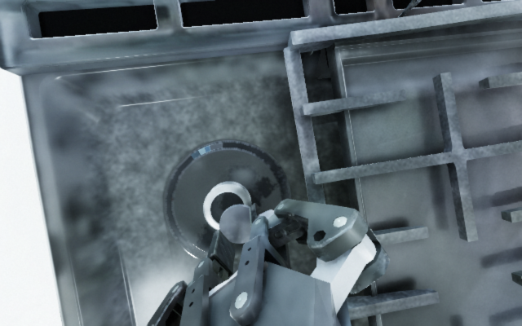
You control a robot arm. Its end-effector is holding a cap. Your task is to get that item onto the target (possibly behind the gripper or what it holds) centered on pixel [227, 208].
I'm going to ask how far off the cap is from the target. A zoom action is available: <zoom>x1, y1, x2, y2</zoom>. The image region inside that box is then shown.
<zoom>190, 160, 300, 270</zoom>
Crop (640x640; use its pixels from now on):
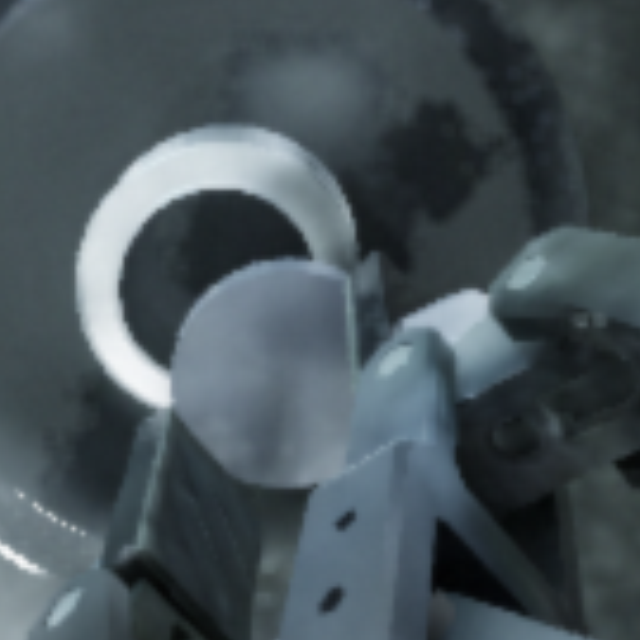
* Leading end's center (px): (288, 365)
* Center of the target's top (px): (218, 284)
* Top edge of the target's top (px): (218, 179)
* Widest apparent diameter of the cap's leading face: 228 px
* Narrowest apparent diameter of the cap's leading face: 211 px
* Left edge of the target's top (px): (111, 286)
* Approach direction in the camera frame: [-0.10, 0.02, 0.99]
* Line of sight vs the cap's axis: 25°
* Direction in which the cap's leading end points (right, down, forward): [-0.10, -0.15, 0.98]
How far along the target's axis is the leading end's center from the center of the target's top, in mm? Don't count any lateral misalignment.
Can't tell exactly when looking along the axis: about 0 to 17 mm. A look from the side would settle it.
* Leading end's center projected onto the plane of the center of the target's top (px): (288, 356)
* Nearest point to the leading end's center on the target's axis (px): (216, 290)
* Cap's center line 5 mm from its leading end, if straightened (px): (288, 374)
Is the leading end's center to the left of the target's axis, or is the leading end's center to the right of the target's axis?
Right
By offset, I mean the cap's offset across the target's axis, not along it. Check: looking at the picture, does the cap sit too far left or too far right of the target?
Too far right
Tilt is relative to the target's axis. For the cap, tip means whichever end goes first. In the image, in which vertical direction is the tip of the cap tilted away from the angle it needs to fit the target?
Up
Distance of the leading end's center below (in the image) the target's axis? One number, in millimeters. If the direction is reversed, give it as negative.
11.6
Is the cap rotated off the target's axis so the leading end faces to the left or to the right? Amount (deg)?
0°
